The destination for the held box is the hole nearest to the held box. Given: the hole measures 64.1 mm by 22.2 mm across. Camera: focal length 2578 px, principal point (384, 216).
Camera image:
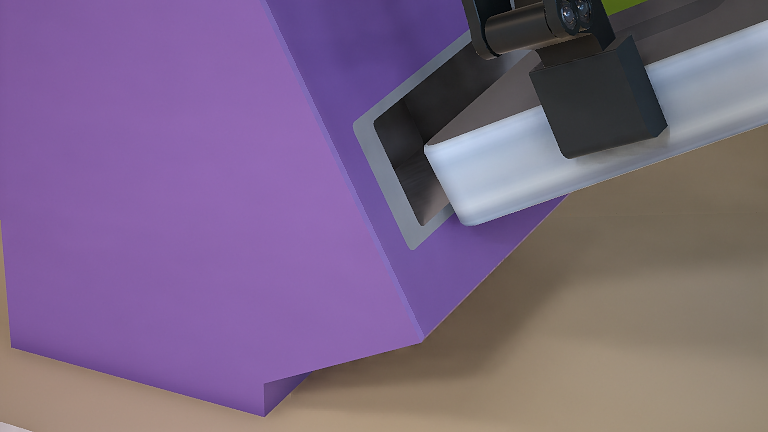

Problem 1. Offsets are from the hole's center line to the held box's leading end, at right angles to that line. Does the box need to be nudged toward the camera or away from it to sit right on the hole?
Toward it
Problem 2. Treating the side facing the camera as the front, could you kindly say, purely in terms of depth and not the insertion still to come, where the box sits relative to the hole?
Behind it
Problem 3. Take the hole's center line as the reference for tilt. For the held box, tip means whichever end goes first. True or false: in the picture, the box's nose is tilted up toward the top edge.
False
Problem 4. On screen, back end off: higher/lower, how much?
Higher, 3°
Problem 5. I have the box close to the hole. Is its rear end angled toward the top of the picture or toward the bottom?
Top
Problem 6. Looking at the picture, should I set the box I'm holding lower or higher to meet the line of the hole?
higher
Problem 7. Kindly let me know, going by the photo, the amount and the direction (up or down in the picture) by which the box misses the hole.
Down, 5.9 mm
